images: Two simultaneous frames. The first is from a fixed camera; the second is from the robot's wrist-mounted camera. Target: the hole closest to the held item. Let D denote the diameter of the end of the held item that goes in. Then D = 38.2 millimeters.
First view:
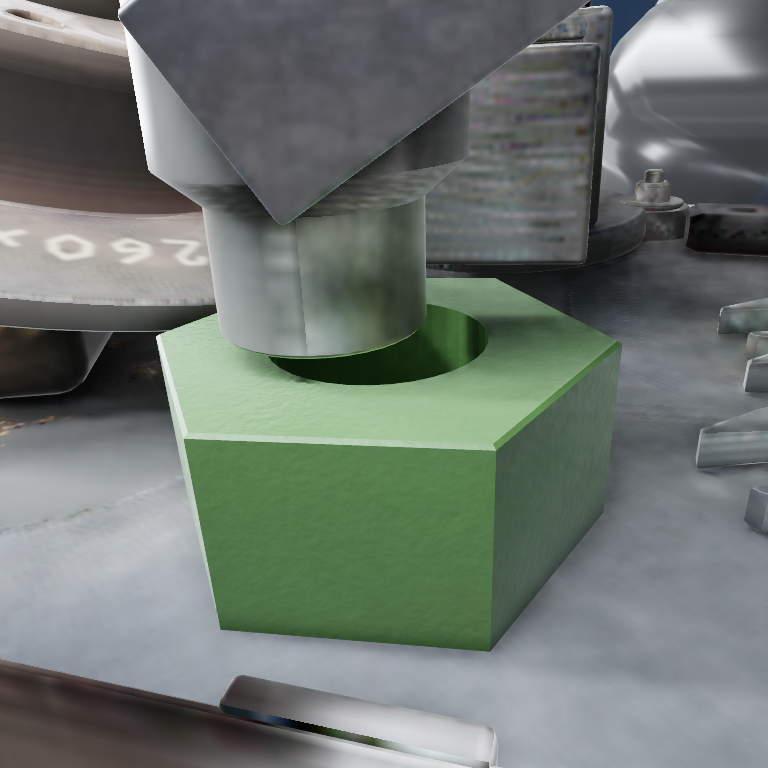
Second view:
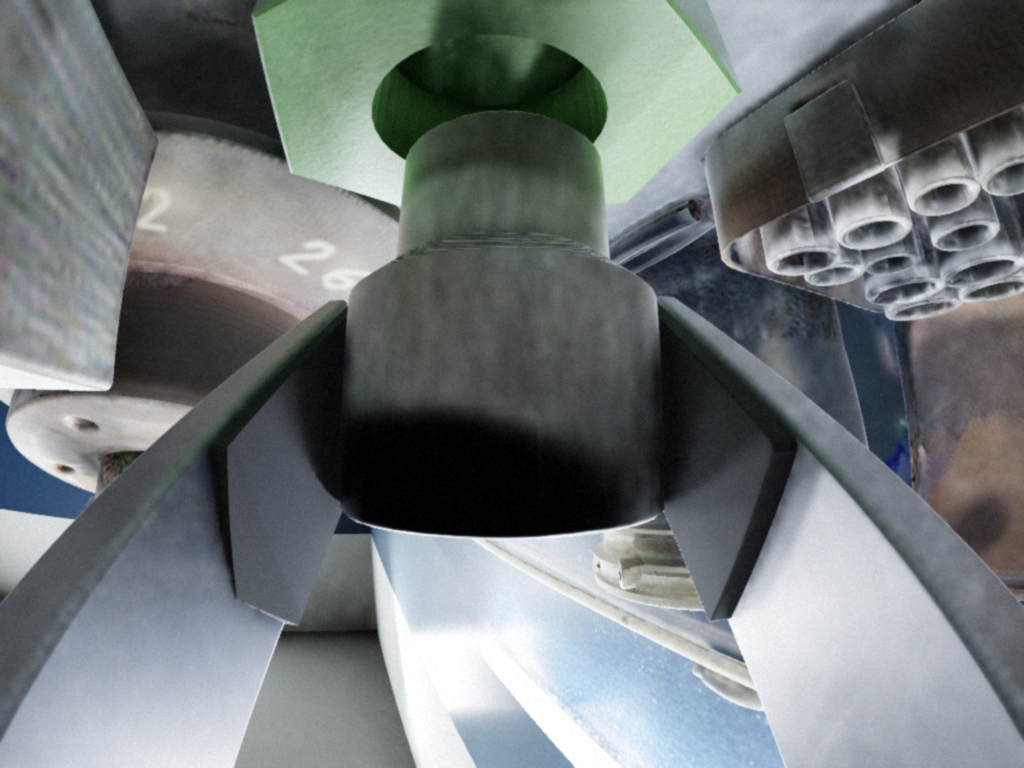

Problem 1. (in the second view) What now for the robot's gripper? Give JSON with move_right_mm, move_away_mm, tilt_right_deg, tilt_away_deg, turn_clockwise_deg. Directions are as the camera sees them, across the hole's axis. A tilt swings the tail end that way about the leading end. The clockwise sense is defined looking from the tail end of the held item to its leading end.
{"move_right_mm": -2.5, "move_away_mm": -9.9, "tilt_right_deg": 1, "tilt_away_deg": 0, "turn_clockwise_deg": 0}
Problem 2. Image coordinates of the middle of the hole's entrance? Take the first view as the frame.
(377, 337)
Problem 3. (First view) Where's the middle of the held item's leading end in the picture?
(324, 321)
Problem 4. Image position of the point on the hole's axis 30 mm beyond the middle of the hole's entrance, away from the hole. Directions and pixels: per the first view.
(368, 178)
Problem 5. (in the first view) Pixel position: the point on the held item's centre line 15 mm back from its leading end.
(318, 242)
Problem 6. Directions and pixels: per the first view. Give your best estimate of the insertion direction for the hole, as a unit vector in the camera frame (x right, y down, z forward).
[0.04, 0.90, 0.43]
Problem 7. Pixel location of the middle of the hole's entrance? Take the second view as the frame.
(489, 119)
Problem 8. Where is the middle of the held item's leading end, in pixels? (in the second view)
(503, 169)
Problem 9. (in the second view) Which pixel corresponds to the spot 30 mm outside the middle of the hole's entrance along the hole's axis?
(490, 267)
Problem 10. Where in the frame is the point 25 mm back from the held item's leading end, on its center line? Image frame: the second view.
(502, 287)
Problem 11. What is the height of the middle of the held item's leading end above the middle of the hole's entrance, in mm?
4.9
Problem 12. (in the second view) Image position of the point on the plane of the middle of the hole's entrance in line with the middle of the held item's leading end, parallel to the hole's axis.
(503, 149)
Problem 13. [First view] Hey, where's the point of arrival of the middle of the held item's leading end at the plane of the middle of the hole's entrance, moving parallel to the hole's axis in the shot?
(326, 346)
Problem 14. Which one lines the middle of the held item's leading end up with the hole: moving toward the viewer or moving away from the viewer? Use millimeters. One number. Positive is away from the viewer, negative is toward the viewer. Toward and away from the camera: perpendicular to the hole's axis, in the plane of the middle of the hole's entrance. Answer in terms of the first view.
2.7
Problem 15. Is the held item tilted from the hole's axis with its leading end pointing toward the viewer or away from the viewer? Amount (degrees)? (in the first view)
1 degree toward
